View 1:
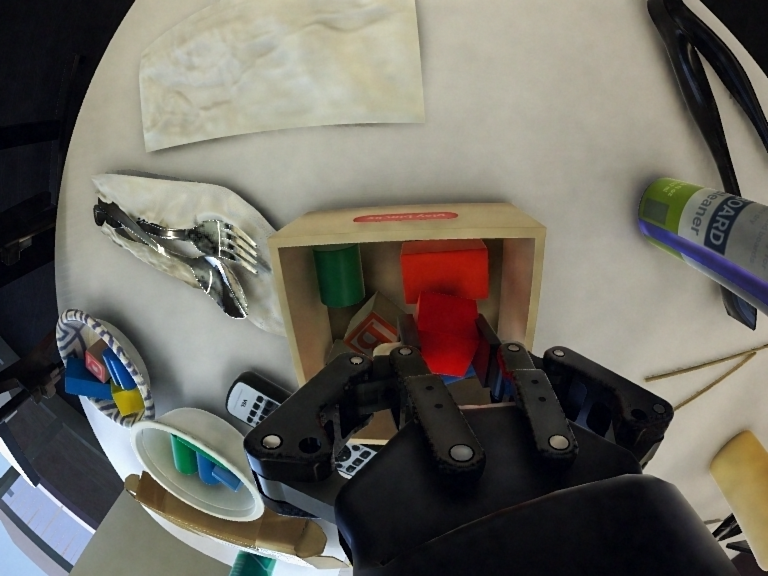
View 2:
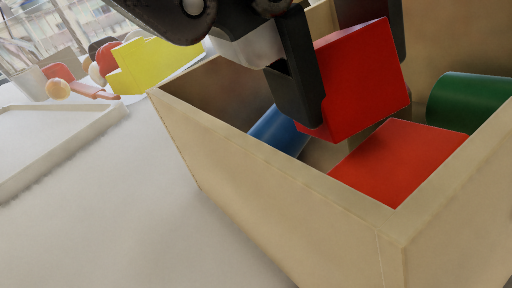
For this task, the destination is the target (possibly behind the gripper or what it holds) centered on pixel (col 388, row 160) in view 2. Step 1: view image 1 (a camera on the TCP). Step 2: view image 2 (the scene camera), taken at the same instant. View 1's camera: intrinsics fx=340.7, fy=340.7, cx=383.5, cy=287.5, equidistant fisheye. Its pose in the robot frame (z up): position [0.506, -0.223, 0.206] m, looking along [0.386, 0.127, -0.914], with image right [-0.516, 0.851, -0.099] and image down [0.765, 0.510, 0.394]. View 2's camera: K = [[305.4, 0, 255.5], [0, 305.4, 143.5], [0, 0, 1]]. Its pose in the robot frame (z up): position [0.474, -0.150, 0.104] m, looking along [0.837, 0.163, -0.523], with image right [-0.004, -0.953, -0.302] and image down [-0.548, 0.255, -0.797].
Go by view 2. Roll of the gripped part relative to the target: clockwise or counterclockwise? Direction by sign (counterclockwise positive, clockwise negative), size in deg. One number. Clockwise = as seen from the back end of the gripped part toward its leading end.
-16

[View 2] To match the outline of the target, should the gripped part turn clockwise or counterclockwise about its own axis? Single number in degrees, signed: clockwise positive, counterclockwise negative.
-16

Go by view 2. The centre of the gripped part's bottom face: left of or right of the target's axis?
left

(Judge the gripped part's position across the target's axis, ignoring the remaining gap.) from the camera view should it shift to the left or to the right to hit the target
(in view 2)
to the right

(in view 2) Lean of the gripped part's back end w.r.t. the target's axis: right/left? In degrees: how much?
left, 9°

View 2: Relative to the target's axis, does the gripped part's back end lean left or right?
left

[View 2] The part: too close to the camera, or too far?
Too far

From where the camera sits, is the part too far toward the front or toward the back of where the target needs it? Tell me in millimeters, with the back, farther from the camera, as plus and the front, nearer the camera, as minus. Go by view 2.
+13.2 mm

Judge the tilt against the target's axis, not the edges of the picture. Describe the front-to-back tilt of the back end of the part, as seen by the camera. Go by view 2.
Leaning away from the camera

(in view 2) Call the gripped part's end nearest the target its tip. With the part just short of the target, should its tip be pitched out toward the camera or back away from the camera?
Back away from the camera

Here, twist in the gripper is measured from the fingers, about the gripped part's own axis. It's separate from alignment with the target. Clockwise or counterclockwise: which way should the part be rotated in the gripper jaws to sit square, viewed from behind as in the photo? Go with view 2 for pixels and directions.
Counterclockwise

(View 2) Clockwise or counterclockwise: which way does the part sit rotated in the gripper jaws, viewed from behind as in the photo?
Clockwise

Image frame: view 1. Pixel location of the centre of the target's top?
(446, 278)

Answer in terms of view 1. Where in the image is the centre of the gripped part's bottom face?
(442, 314)

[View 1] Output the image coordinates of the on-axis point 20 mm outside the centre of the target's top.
(448, 293)

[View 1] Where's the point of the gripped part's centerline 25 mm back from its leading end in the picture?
(442, 349)

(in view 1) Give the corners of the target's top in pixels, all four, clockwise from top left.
(399, 256), (488, 249), (488, 299), (405, 305)

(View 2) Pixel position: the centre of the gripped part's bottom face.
(348, 119)

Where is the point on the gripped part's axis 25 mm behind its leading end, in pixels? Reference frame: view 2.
(326, 52)

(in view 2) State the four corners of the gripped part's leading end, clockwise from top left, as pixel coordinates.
(297, 131), (358, 99), (412, 104), (335, 145)

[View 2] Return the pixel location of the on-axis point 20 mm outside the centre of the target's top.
(383, 108)

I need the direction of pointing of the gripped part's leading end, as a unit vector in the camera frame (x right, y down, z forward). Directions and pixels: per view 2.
[0.39, 0.87, 0.29]

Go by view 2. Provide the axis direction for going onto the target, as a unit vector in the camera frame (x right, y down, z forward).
[0.30, 0.80, 0.52]

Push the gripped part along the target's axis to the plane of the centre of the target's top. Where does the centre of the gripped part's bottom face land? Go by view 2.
(352, 141)

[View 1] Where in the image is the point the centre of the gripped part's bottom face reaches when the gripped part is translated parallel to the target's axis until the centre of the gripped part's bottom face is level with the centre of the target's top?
(441, 306)

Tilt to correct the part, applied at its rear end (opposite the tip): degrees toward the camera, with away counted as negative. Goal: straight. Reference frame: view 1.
14°

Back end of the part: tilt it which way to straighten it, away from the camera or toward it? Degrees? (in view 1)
Toward the camera, 14°
